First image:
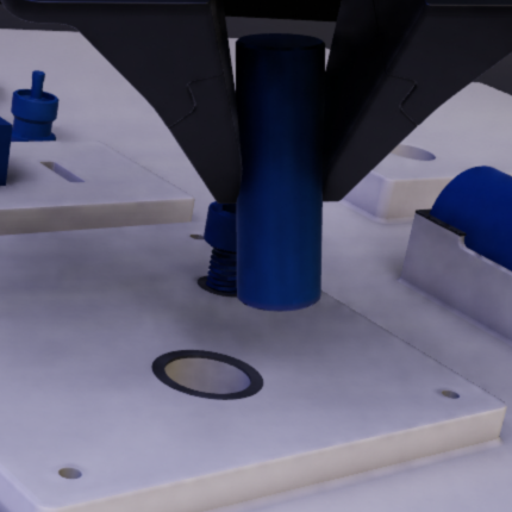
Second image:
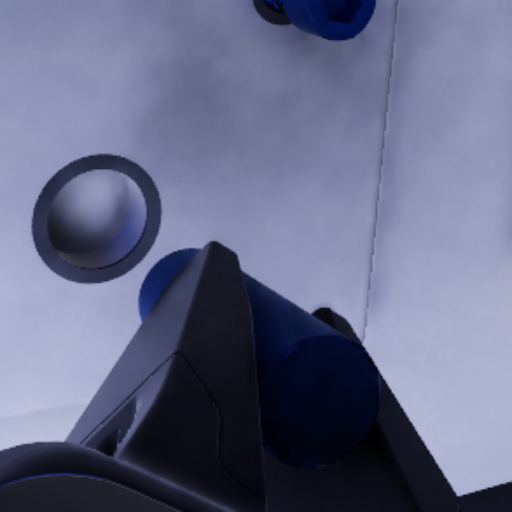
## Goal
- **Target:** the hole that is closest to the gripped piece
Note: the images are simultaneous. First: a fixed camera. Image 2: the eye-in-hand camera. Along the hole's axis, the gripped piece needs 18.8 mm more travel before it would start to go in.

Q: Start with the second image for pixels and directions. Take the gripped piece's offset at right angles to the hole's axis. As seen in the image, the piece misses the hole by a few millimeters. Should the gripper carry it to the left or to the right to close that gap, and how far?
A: To the left, 7.0 mm
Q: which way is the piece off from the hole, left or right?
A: right
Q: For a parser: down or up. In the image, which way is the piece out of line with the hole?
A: down
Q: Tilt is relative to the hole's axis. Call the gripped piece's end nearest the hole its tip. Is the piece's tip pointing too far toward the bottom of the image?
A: Yes
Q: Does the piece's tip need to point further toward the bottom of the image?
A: No
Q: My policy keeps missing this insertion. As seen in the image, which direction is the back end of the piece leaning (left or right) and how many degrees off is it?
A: Left, 6 degrees
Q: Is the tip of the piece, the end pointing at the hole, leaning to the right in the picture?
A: Yes
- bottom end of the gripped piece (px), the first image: (279, 297)
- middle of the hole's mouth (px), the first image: (208, 373)
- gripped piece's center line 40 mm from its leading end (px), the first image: (280, 91)
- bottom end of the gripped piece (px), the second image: (188, 298)
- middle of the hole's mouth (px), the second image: (98, 220)
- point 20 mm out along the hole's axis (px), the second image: (146, 260)
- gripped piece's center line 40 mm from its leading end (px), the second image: (289, 379)
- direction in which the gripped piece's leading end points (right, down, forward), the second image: [-0.41, -0.20, 0.89]
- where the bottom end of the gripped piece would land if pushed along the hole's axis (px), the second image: (141, 258)
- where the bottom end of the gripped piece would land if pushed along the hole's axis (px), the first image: (261, 385)
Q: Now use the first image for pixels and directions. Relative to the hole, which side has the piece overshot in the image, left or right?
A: Right
